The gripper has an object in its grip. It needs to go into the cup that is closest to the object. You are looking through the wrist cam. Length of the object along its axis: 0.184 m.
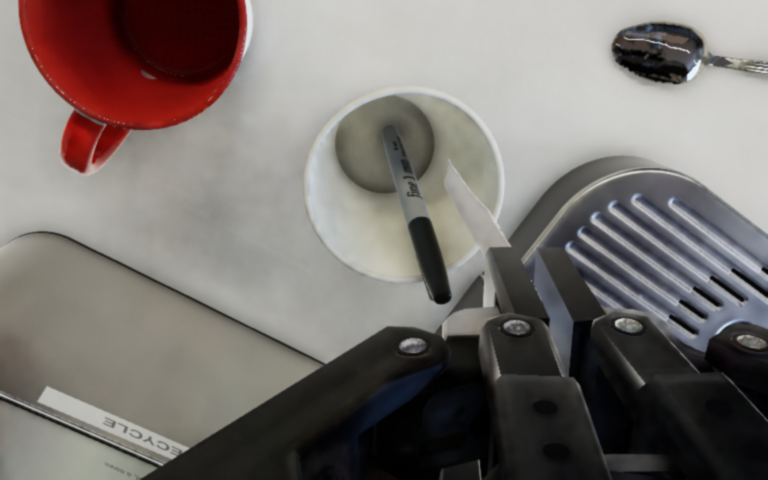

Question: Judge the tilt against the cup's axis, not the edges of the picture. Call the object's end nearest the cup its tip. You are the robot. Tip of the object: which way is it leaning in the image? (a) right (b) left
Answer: a

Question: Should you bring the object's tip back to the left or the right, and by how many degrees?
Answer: The left, 4°

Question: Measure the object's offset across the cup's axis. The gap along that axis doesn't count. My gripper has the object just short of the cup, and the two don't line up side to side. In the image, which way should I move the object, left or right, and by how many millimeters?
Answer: Left, 19.1 mm

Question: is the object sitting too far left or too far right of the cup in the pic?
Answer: too far right

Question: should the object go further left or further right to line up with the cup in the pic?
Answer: further left

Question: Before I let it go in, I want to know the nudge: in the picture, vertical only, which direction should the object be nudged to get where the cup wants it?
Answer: Down

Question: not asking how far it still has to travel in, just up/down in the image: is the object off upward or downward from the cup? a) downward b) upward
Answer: b

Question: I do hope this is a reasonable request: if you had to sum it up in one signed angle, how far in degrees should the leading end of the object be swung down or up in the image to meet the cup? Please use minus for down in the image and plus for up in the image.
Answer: +2°

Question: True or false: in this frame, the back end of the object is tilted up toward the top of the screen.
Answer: True

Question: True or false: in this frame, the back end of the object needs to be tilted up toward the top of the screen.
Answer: False
